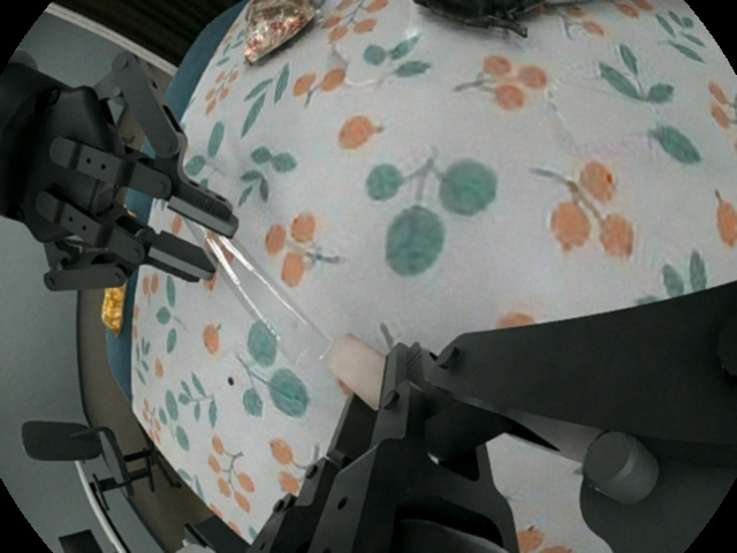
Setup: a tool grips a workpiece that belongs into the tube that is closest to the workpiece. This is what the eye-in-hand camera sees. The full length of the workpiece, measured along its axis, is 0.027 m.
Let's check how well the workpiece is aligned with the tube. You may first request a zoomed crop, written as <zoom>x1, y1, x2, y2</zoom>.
<zoom>260, 270, 410, 420</zoom>
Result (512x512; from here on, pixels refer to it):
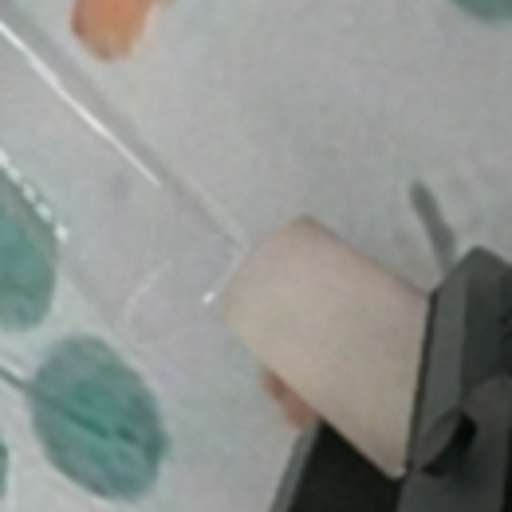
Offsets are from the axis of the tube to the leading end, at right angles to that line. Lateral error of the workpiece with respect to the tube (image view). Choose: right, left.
Right
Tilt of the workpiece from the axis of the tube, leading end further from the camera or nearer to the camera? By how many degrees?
0°
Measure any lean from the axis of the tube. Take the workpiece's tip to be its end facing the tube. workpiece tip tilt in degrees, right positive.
-5
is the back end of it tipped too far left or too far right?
right
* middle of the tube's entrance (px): [186, 290]
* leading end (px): [264, 267]
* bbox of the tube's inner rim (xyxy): [128, 237, 241, 342]
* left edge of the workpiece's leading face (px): [218, 319]
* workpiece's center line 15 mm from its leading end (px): [365, 347]
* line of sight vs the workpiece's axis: 73°
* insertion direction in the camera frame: [-0.71, -0.59, 0.38]
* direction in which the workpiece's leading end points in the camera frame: [-0.77, -0.53, 0.36]
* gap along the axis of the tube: 4.6 mm
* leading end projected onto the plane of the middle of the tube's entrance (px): [237, 241]
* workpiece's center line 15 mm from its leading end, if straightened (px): [357, 356]
